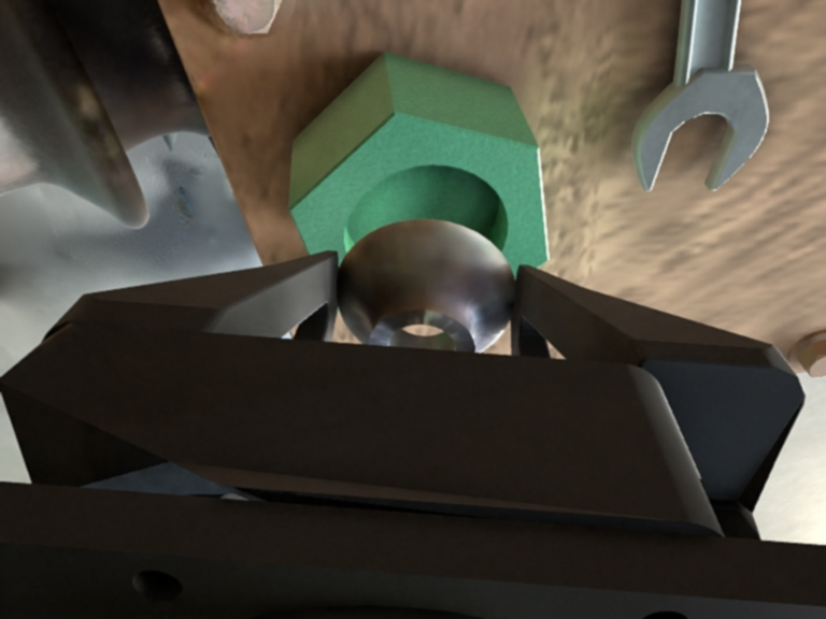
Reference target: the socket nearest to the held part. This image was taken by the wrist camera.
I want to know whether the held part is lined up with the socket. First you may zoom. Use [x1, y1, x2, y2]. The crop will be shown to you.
[200, 80, 570, 450]
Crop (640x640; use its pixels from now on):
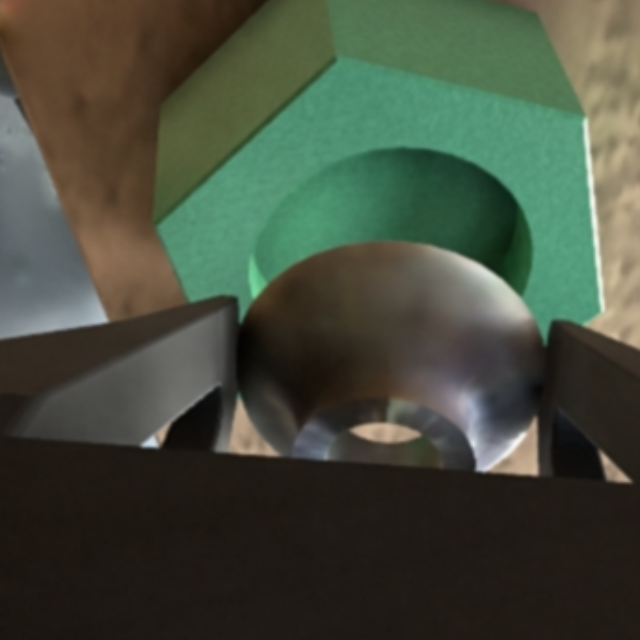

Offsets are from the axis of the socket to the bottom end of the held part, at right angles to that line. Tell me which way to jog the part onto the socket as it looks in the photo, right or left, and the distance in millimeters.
Right, 3 millimeters

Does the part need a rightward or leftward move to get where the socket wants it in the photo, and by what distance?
Rightward, 3 mm

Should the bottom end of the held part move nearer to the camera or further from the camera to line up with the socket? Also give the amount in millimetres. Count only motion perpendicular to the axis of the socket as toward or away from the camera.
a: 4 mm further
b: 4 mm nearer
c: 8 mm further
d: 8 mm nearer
a

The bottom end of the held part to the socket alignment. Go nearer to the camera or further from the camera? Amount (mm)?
4 mm further

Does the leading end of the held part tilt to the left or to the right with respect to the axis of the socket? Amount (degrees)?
9 degrees right

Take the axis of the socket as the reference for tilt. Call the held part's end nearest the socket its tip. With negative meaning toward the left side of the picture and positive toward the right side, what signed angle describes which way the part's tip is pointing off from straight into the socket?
+9°
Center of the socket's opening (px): (392, 272)
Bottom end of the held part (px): (390, 358)
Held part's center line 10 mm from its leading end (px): (387, 407)
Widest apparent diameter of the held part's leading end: 303 px
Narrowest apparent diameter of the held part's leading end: 225 px
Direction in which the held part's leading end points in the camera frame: [0.06, -0.69, 0.72]
